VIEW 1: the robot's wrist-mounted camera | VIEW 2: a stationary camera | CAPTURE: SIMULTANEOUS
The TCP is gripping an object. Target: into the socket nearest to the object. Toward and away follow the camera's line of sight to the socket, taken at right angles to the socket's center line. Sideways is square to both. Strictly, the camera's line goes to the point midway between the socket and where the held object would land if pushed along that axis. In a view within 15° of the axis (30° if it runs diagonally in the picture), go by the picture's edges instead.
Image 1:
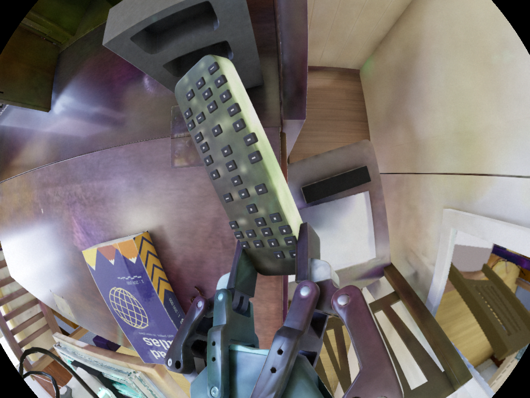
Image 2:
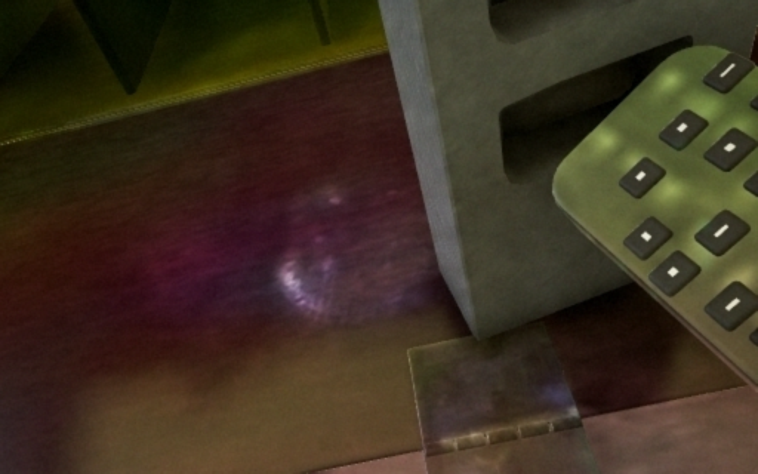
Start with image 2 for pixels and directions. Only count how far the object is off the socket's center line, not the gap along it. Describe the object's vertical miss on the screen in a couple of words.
Too far up
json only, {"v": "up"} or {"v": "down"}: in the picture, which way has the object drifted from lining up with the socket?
{"v": "up"}
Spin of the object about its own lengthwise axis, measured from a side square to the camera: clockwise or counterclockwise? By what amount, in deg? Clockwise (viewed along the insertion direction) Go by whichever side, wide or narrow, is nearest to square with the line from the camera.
Clockwise, 12.5°
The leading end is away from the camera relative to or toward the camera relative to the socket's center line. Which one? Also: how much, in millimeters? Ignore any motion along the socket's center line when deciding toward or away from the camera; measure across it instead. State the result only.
Toward, 1.9 mm
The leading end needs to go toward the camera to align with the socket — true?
No
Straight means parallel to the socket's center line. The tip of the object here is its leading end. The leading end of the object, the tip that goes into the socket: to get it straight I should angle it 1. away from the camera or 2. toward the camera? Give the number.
1
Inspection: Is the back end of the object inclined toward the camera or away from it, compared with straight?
The back end is inclined 11.9° away from the camera.
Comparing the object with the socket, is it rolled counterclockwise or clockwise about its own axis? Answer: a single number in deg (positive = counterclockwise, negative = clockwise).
28.1
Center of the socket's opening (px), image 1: (198, 60)
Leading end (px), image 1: (199, 70)
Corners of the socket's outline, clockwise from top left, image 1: (160, 64), (227, 39), (235, 59), (176, 78)
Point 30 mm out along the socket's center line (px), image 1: (204, 98)
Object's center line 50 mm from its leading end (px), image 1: (228, 138)
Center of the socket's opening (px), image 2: (595, 116)
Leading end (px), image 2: (621, 130)
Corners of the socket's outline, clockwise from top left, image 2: (497, 104), (695, 32), (679, 126), (505, 191)
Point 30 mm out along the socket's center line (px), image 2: (682, 194)
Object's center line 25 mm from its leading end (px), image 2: (720, 201)
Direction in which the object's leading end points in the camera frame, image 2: [-0.47, -0.63, 0.62]
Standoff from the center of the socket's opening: 10.0 mm
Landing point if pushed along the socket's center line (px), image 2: (595, 107)
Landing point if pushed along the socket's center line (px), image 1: (197, 58)
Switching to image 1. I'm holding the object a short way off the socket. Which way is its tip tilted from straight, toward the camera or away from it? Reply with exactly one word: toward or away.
toward
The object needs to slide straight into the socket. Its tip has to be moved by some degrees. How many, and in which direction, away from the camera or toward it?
3.1 degrees, away from the camera.
